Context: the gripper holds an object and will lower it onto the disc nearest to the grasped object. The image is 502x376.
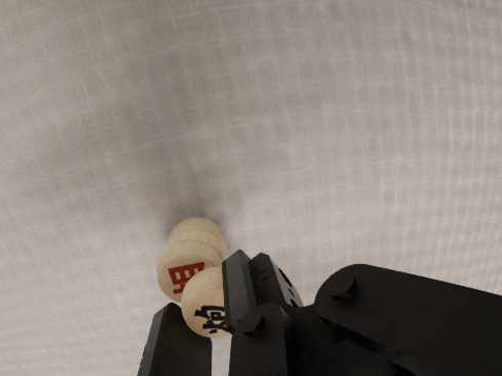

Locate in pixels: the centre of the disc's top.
(189,281)
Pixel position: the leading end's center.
(216,293)
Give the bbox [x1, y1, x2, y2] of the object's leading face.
[182, 264, 249, 318]
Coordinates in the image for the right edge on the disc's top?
(222,280)
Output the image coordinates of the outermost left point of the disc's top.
(157,281)
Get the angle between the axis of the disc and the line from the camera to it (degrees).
36°
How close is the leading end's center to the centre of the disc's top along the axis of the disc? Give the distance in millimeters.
6.3 mm
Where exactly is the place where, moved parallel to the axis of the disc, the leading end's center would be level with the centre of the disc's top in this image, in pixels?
(215,282)
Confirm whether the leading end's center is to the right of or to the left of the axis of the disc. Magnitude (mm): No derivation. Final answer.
Right, 9.2 mm
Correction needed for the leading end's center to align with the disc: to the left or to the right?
Left
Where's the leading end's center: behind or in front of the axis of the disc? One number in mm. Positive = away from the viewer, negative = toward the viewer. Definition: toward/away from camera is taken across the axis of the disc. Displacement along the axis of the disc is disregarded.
0.9
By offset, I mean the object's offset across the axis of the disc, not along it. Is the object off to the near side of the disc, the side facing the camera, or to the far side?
far
